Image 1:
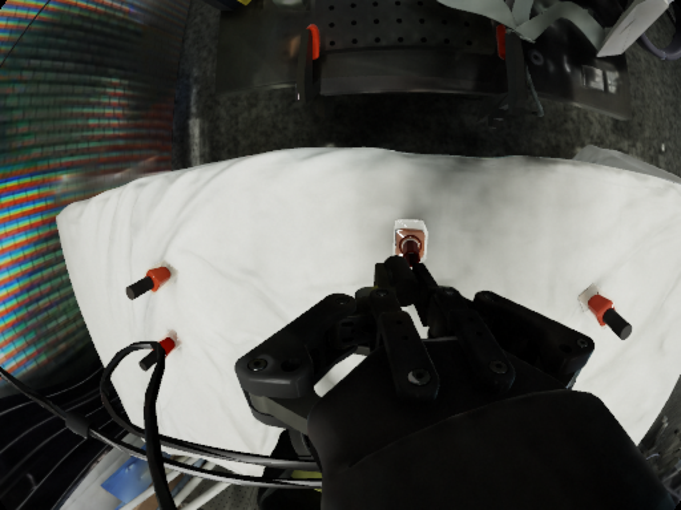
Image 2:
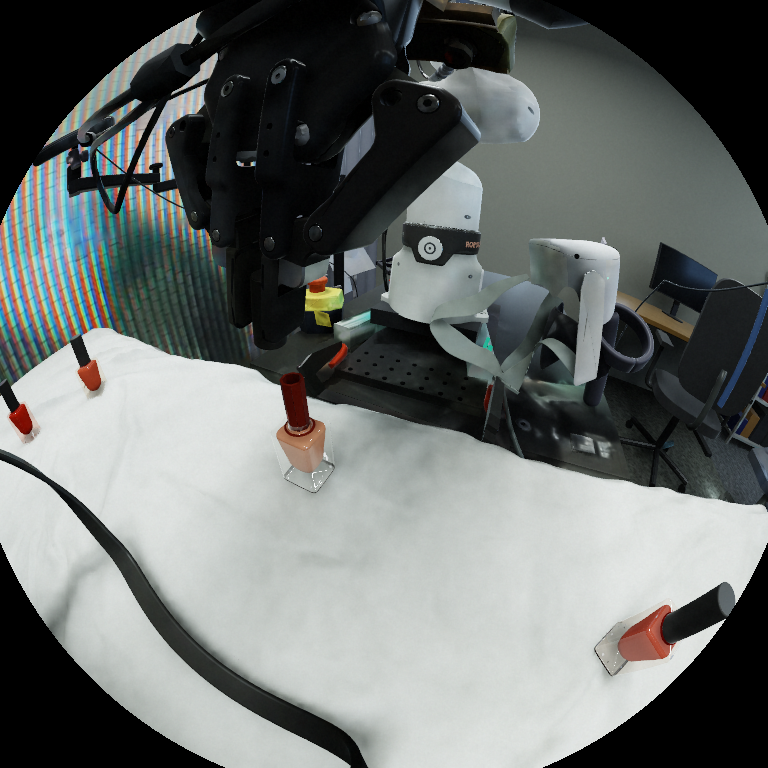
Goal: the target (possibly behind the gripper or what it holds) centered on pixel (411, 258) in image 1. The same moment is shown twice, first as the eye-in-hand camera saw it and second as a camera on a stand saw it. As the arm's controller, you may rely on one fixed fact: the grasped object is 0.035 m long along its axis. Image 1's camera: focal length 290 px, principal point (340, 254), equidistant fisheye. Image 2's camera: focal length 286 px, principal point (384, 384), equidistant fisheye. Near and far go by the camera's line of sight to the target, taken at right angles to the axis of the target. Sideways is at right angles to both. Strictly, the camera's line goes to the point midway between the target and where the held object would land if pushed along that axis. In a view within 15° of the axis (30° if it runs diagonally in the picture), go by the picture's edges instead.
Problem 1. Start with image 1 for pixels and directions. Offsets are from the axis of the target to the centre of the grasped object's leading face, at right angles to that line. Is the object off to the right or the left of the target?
It's off to the left.

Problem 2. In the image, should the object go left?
No

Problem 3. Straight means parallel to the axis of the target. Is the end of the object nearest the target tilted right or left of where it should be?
left

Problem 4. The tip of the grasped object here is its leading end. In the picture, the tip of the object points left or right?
left

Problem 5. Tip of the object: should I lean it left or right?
Right.

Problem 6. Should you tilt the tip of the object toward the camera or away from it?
away

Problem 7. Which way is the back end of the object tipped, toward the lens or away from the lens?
Away from the lens

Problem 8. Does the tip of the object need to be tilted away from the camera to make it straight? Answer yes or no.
yes
